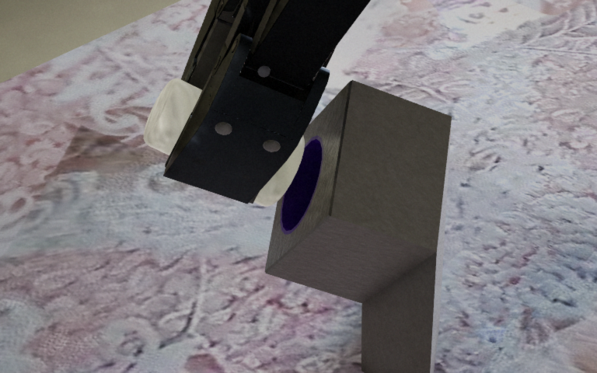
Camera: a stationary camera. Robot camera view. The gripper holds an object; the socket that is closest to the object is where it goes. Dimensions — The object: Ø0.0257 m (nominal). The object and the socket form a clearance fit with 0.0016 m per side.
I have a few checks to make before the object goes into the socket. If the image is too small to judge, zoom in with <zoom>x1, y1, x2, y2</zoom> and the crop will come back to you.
<zoom>70, 10, 330, 270</zoom>
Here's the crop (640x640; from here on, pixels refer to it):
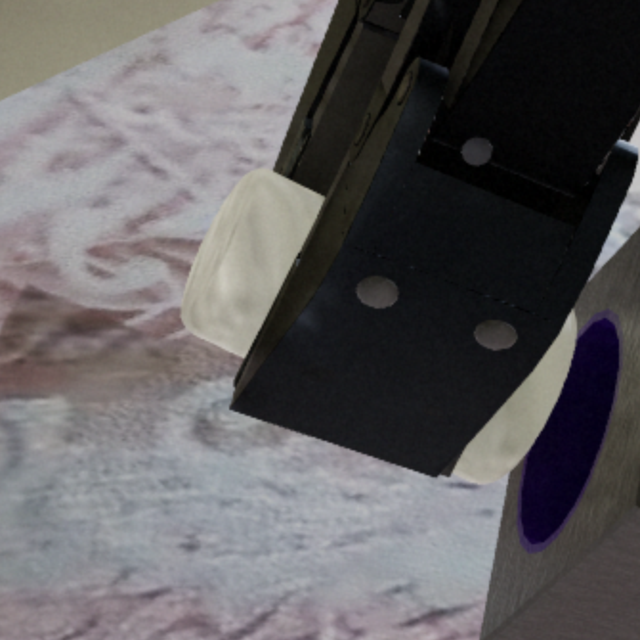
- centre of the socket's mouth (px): (568,431)
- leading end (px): (529,394)
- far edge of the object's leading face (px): (501,385)
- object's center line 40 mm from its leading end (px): (245,258)
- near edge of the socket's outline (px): (601,442)
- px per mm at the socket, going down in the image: 8.1
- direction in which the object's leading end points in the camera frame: [0.86, 0.41, 0.31]
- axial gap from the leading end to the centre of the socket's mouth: 3.9 mm
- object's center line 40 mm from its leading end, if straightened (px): (229,292)
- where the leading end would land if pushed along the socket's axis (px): (557,404)
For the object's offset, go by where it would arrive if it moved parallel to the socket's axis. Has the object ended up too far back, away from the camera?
Yes
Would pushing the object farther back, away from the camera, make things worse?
Yes
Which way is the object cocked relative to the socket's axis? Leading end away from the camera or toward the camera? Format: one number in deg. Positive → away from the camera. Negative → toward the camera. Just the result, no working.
2
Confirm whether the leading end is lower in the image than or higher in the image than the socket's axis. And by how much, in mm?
higher, 2.7 mm
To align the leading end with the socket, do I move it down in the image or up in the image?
down
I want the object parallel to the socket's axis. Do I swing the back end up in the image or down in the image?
down
